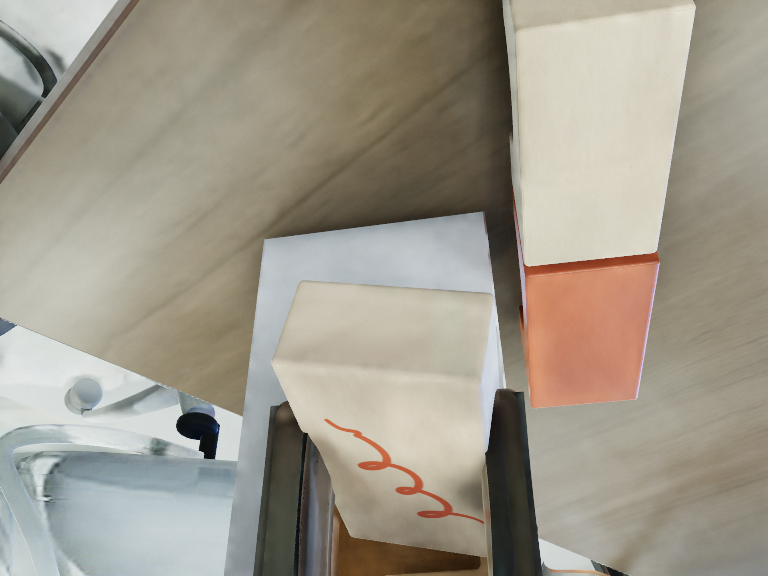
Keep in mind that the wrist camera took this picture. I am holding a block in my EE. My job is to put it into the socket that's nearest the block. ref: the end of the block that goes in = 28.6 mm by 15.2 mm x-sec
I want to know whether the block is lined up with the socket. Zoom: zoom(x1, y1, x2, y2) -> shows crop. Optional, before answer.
zoom(180, 166, 590, 576)
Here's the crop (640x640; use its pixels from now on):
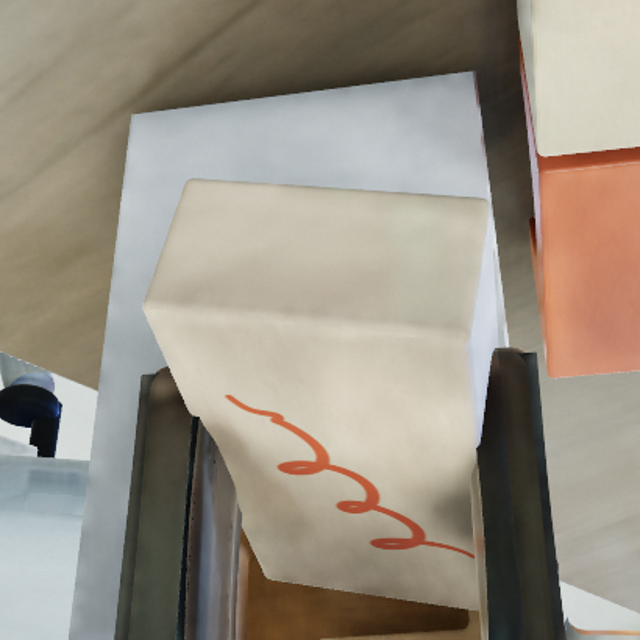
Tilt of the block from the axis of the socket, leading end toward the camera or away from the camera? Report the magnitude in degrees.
0 deg
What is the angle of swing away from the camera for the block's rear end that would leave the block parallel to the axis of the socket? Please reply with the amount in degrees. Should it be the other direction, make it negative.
0
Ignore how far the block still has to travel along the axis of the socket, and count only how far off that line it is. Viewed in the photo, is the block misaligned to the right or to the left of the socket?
Right
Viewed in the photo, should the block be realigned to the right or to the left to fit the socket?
Left
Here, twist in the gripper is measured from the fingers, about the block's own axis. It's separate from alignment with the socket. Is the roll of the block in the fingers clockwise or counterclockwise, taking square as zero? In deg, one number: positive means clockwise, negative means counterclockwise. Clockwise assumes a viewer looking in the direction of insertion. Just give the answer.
11
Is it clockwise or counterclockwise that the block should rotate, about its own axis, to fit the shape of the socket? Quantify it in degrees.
Counterclockwise, 12 deg
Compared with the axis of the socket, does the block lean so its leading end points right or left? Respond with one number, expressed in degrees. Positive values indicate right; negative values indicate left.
-2
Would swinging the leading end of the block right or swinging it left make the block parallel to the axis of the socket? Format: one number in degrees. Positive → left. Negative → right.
-2
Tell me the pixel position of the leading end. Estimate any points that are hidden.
(387, 538)
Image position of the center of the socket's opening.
(340, 567)
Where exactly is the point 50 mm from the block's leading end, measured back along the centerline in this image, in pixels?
(332, 315)
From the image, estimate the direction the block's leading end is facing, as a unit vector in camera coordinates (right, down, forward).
[0.15, 0.63, 0.76]
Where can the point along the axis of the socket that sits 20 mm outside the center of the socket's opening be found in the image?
(312, 500)
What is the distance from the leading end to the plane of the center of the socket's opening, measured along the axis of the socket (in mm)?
2.9 mm
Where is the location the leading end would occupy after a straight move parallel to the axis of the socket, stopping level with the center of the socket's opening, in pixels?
(390, 547)
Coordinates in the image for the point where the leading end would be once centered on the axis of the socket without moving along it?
(337, 558)
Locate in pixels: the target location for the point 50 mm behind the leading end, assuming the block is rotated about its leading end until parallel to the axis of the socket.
(316, 324)
